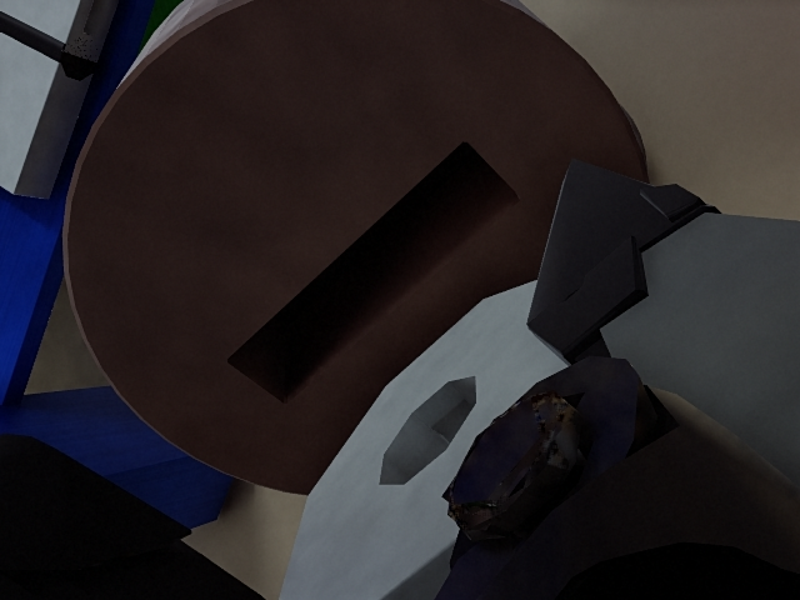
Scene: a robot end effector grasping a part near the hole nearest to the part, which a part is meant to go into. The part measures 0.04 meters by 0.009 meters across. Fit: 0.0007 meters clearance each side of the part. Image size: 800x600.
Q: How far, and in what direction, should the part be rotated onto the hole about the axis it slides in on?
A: 2 degrees clockwise
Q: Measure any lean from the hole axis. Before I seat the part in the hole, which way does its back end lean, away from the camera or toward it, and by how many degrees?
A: Toward the camera, by 10 degrees.
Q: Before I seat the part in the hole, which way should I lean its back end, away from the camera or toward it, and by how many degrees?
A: Away from the camera, by 10 degrees.
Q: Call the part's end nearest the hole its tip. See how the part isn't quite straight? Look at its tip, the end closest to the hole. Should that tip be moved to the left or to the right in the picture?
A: Left
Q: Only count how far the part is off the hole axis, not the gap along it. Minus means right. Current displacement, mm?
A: -8.8 mm
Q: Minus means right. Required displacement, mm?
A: 8.8 mm
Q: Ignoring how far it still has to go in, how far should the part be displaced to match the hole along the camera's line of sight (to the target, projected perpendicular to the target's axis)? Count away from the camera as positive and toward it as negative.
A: -8.9 mm
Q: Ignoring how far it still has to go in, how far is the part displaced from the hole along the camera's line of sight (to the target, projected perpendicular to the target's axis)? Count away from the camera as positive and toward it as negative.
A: +8.9 mm
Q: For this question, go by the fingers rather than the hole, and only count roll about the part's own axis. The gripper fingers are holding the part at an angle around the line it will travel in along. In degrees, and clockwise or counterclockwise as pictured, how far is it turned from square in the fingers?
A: 3 degrees, clockwise
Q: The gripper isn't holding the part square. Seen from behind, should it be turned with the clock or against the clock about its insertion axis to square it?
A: It should be turned against the clock.
